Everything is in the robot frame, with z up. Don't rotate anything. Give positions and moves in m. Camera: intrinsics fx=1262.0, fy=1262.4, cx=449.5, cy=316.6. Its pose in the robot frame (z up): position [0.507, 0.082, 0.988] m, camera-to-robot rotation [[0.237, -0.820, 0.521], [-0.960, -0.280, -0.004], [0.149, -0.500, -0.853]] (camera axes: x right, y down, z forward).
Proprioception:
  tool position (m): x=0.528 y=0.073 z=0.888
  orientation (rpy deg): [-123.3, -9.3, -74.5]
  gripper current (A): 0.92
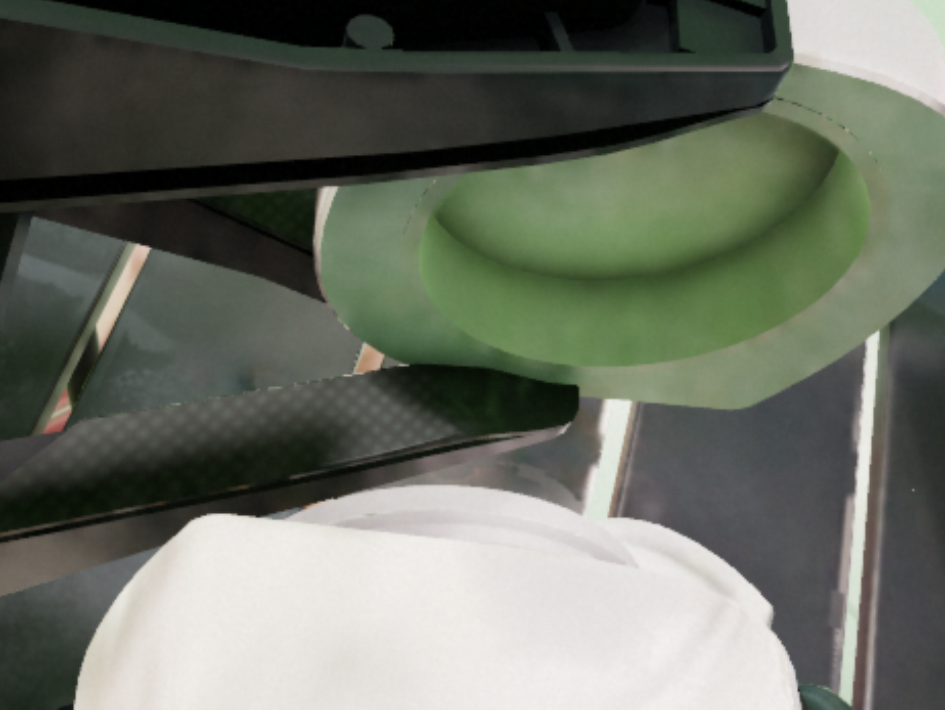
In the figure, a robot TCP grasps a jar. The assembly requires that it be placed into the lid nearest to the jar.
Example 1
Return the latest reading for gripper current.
0.92 A
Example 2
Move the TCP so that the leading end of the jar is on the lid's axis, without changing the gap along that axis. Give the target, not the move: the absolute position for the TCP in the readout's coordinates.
x=0.533 y=0.058 z=0.905
